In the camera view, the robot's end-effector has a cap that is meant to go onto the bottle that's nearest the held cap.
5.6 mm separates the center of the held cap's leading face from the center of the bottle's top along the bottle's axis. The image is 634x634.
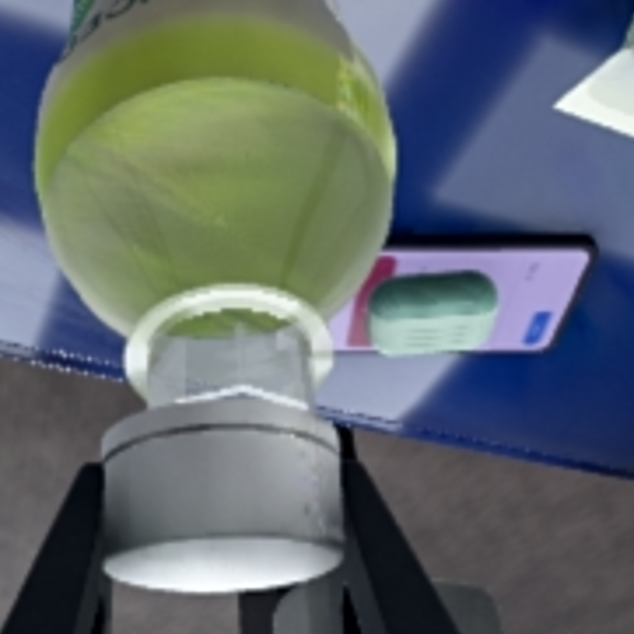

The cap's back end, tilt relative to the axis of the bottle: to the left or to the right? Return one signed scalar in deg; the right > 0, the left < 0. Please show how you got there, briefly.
Leading end at (220, 445)
10 mm back along its center line: (222, 520)
If it were straight, that would be at (222, 512)
The difference has a component of 0.7 px to the left
At about 7.98 px/mm, that's 0.7 / 7.98 = 0.1 mm
Its back end leans asin(0.1 / 10) = 1° that way, so its leading end points to the right
Answer: -1
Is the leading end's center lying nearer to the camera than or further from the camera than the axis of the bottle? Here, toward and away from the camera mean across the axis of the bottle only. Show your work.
Leading end at (220, 445), bottle at (234, 438)
Gap along the axis ≈ 5.6 mm
Pushed straight on, it lands at (218, 410)
Its miss has a component of 28.8 px nearer to the camera
Scale that way ≈ 4.16 px/mm
Offset = 28.8 / 4.16 = 6.9 mm
Answer: nearer
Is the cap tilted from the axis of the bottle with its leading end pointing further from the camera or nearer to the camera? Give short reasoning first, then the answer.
Leading end at (220, 445)
10 mm back along its center line: (222, 520)
If it were straight, that would be at (222, 512)
The difference has a component of 9.5 px further from the camera
At about 4.01 px/mm, that's 9.5 / 4.01 = 2.4 mm
Its back end leans asin(2.4 / 10) = 14° that way, so its leading end points nearer to the camera
Answer: nearer
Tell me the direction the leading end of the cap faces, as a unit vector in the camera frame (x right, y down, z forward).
[-0.04, -0.88, 0.48]
